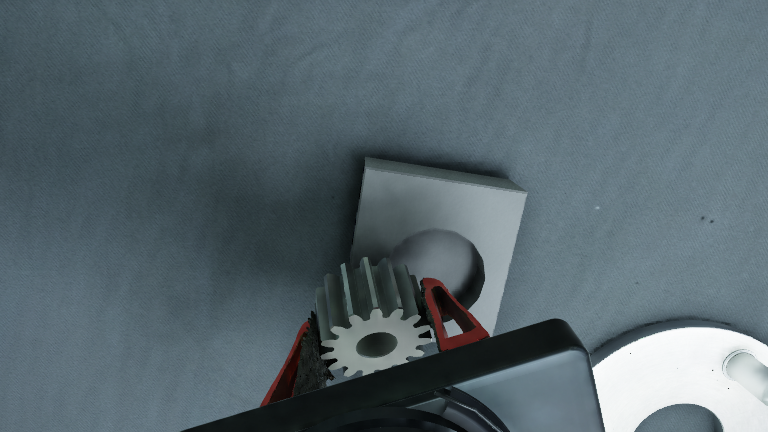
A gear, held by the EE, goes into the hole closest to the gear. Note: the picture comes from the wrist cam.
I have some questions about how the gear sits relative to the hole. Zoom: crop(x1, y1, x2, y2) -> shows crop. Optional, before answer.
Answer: crop(110, 42, 500, 432)
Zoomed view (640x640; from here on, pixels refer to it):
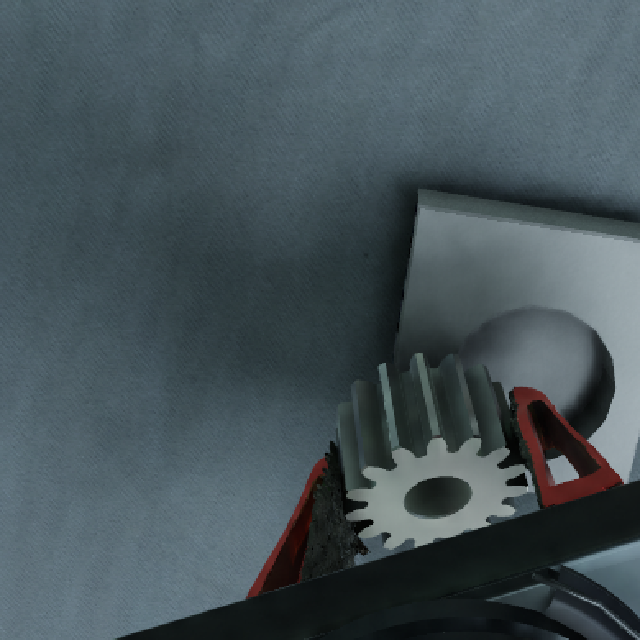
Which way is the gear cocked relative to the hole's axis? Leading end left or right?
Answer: Left
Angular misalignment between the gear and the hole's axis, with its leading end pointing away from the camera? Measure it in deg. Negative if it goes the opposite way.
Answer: -25.6
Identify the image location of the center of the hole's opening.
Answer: x=532, y=386
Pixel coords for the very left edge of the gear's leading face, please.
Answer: x=336, y=431
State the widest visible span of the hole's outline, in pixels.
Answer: 167 px
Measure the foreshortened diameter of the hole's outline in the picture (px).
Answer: 154 px
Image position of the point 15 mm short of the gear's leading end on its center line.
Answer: x=430, y=461
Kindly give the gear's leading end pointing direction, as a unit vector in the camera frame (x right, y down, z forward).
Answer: [-0.18, -0.63, 0.75]
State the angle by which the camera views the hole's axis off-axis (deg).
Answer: 23.5 deg
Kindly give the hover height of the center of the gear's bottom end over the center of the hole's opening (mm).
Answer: 11 mm
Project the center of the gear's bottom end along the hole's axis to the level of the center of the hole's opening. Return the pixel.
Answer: x=421, y=396
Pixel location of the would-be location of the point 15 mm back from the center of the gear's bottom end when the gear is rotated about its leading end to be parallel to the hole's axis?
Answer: x=420, y=440
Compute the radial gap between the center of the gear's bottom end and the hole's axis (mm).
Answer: 29 mm
